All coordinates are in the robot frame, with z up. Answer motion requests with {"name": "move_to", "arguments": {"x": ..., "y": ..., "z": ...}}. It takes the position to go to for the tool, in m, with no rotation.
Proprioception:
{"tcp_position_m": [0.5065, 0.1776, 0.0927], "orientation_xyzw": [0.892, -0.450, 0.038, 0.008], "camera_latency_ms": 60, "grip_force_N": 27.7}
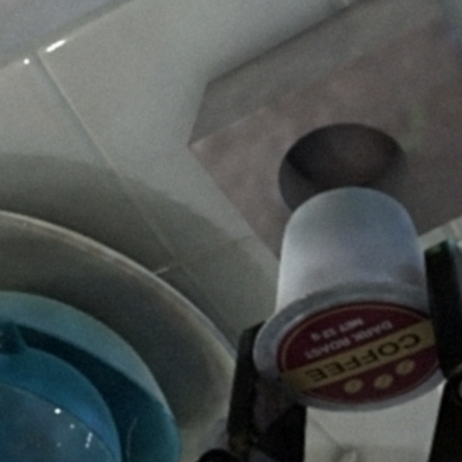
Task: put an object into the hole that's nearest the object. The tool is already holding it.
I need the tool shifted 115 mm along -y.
{"name": "move_to", "arguments": {"x": 0.5065, "y": 0.0626, "z": 0.0927}}
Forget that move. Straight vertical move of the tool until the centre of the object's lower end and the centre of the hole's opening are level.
{"name": "move_to", "arguments": {"x": 0.5065, "y": 0.1776, "z": 0.0726}}
